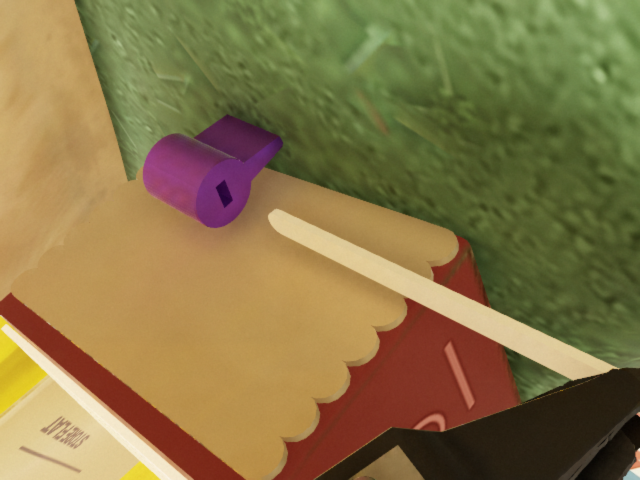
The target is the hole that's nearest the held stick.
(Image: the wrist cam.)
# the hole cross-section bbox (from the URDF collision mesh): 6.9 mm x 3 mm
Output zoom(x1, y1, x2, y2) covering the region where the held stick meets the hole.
zoom(180, 110, 400, 330)
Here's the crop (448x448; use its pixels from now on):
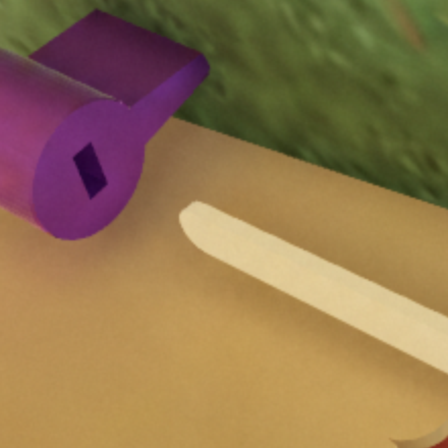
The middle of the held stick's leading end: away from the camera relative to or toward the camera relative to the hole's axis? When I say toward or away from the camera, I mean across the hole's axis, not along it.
Away
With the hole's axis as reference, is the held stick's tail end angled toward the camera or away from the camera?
Toward
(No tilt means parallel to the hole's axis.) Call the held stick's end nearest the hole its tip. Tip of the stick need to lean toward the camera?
Yes
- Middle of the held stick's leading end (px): (186, 219)
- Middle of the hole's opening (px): (90, 171)
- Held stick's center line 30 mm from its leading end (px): (381, 313)
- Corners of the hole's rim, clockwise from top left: (72, 157), (90, 141), (108, 183), (90, 199)
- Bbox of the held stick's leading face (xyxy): [174, 197, 198, 240]
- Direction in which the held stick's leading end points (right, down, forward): [-0.69, -0.33, 0.64]
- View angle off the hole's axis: 48°
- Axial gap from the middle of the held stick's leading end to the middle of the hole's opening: 12.9 mm
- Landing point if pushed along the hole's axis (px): (109, 179)
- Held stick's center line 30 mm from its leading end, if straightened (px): (395, 325)
